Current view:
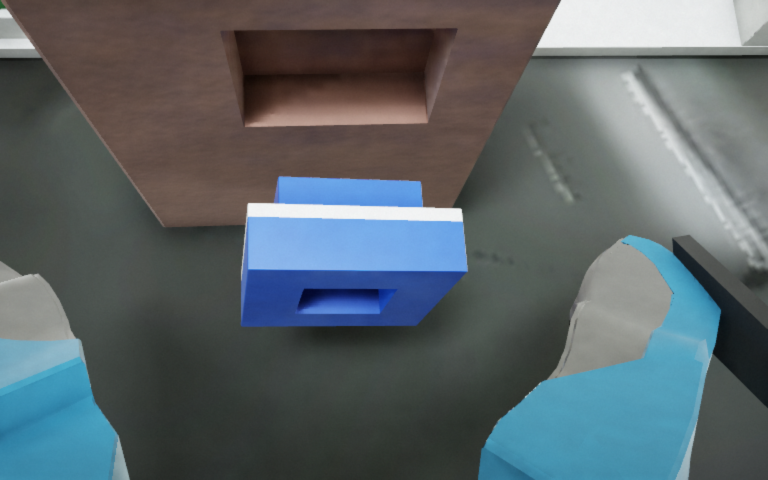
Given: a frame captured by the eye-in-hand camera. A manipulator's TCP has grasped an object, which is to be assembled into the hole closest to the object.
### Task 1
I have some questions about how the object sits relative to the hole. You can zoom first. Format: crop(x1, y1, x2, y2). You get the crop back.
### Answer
crop(160, 20, 620, 480)
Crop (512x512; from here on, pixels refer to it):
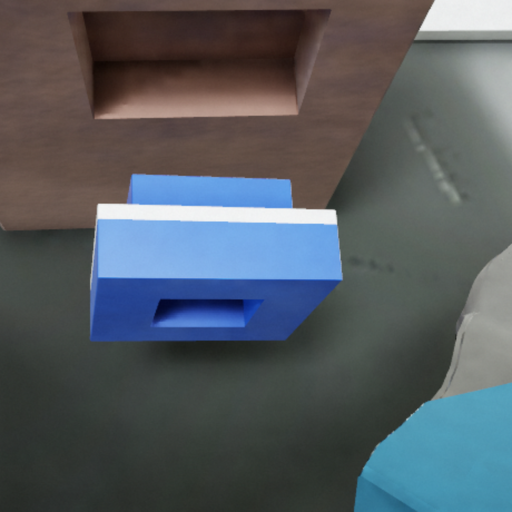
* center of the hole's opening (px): [198, 70]
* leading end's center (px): [200, 207]
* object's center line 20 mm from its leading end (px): [204, 299]
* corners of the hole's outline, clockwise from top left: [66, 11], [331, 9], [298, 114], [93, 119]
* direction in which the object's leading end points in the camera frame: [-0.06, -0.94, 0.35]
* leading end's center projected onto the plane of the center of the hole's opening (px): [196, 109]
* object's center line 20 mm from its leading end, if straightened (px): [204, 301]
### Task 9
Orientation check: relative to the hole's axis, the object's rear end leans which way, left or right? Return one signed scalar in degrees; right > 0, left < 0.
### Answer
-0.1
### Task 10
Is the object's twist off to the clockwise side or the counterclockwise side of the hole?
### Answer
clockwise
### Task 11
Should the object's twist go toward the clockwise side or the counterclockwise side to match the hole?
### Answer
counterclockwise
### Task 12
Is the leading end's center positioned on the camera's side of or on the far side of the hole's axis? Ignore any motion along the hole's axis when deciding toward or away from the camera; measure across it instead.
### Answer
far side
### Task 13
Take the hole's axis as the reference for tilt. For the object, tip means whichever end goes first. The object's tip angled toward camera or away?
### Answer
away
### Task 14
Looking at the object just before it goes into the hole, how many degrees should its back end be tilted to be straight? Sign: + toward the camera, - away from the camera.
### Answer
-5.3°
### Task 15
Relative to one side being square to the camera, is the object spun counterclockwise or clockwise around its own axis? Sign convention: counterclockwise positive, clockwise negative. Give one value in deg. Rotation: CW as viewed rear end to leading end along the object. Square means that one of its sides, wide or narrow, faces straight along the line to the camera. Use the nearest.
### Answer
-9.2
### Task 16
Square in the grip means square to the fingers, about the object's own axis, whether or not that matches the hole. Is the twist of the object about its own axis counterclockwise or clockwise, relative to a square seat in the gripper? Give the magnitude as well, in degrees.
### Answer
clockwise, 9.1°
